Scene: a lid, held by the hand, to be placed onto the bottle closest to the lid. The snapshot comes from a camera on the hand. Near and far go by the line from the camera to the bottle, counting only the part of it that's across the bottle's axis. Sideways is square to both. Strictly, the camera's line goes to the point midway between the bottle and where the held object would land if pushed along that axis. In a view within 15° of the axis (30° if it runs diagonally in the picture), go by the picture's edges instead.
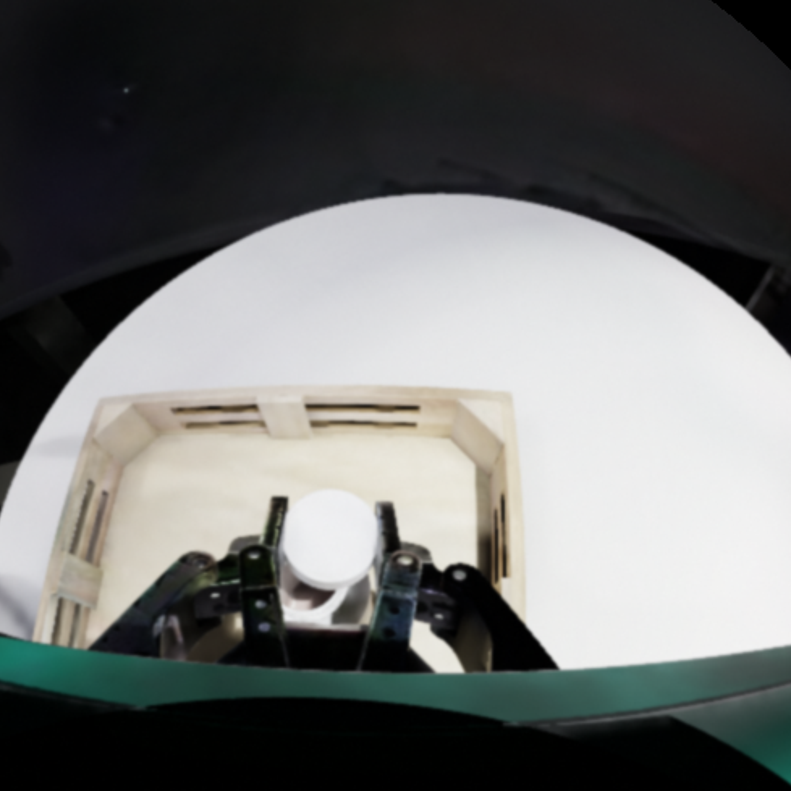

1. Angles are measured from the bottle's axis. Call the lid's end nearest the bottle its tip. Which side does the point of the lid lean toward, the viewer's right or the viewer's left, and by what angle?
The viewer's left, 7°
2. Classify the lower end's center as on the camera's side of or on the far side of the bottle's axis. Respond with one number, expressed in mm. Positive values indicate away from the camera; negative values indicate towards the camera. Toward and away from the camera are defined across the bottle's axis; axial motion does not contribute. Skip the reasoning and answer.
4.0
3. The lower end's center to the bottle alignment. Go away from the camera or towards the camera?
Towards
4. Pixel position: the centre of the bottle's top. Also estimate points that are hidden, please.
(304, 575)
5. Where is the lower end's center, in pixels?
(330, 543)
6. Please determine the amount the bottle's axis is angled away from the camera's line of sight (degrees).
18°
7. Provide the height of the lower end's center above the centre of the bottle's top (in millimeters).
9.7 mm
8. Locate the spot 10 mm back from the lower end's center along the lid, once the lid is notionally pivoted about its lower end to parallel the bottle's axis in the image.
(327, 535)
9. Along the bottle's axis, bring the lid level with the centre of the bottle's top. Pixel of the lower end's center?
(333, 550)
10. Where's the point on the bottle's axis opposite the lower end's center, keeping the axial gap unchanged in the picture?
(299, 569)
